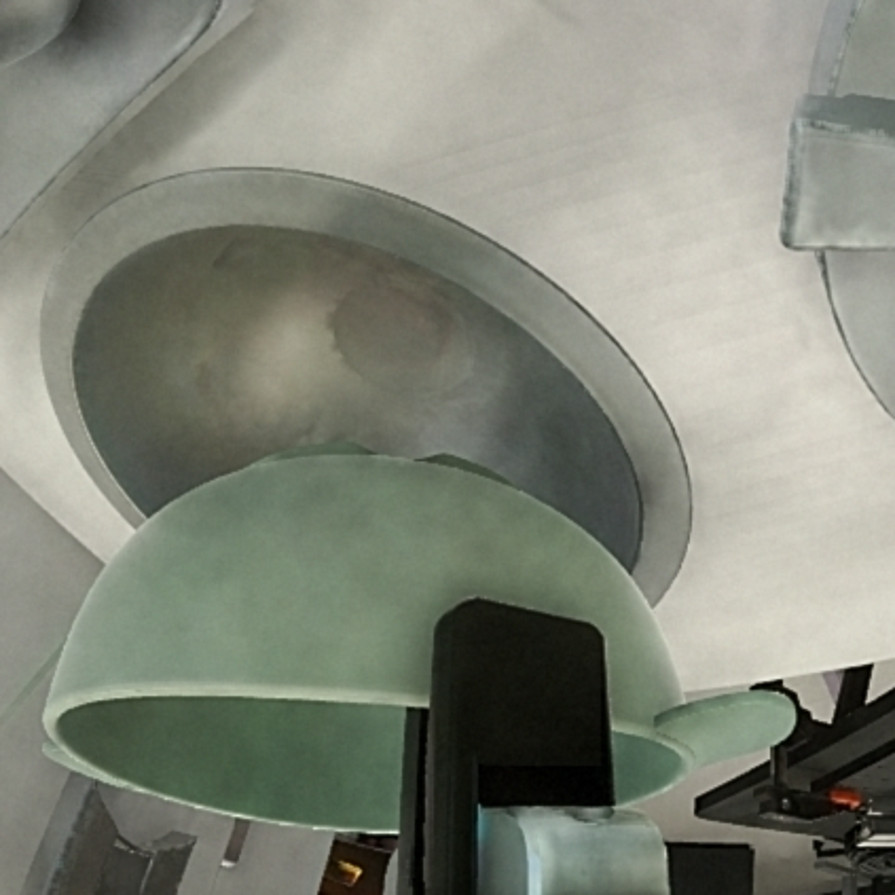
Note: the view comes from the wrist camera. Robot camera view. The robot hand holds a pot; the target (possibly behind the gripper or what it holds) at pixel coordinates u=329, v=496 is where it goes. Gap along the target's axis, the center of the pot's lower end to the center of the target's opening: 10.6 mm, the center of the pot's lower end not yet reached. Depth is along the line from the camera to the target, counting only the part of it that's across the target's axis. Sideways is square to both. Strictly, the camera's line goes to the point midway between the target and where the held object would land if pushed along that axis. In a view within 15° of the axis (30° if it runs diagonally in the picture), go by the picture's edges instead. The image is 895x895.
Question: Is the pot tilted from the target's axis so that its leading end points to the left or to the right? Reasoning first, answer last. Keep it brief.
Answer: Leading end at (380, 539)
50 mm back along its center line: (370, 765)
If it were straight, that would be at (305, 748)
The difference has a component of 67.8 px to the right
At about 5.37 px/mm, that's 67.8 / 5.37 = 12.6 mm
Its back end leans asin(12.6 / 50) = 15° that way, so its leading end points to the left
Answer: Left
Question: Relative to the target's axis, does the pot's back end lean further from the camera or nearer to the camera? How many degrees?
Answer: Further, 1°
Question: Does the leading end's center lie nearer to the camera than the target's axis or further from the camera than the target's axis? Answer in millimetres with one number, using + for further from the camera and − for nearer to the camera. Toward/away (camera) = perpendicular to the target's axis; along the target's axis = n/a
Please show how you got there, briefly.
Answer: Leading end at (380, 539), target at (329, 496)
Gap along the axis ≈ 10.6 mm
Pushed straight in, it lands at (394, 502)
Its miss has a component of 20.3 px nearer to the camera
Scale that way ≈ 2.45 px/mm
Offset = 20.3 / 2.45 = 8.3 mm
Answer: -8.3
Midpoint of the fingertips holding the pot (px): (511, 632)
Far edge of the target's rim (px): (288, 617)
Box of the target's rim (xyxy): [72, 227, 639, 654]
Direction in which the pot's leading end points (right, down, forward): [-0.07, -0.75, 0.65]
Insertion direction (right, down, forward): [0.15, -0.66, 0.73]
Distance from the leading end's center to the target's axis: 16.6 mm
